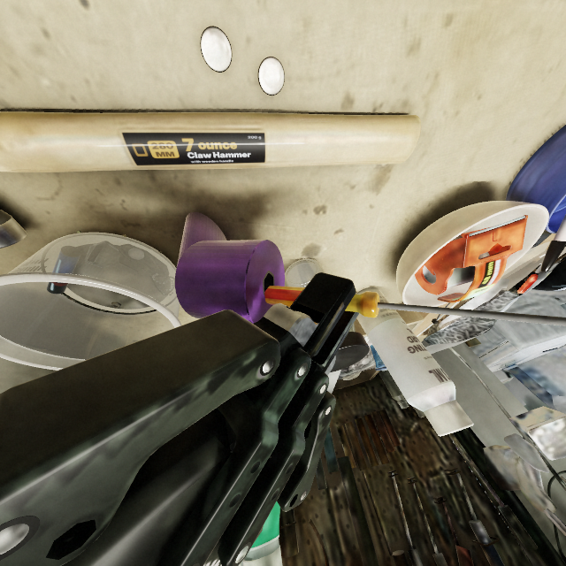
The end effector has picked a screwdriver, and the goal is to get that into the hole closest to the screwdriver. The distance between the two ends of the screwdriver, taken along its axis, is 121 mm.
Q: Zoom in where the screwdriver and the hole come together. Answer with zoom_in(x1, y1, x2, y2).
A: zoom_in(230, 250, 330, 350)
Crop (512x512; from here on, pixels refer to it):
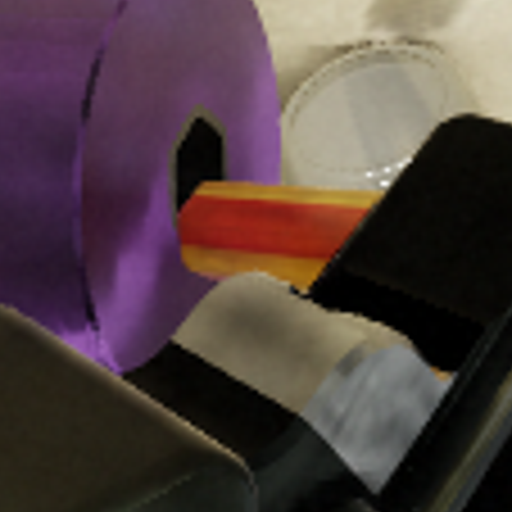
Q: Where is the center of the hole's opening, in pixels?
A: (200, 175)
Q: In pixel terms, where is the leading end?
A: (203, 229)
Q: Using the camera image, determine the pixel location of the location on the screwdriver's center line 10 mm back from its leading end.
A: (271, 236)
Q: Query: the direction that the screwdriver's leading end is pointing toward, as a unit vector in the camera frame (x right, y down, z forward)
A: [-0.81, -0.04, 0.58]
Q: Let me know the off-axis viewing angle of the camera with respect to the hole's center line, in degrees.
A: 65
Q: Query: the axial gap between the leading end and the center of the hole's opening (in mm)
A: 1.8
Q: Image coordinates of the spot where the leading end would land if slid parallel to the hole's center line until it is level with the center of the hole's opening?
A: (189, 228)
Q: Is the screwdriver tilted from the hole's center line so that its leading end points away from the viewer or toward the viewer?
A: Away
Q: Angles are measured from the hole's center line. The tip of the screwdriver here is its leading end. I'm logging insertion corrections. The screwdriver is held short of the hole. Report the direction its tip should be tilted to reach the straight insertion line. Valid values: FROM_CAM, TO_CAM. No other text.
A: TO_CAM
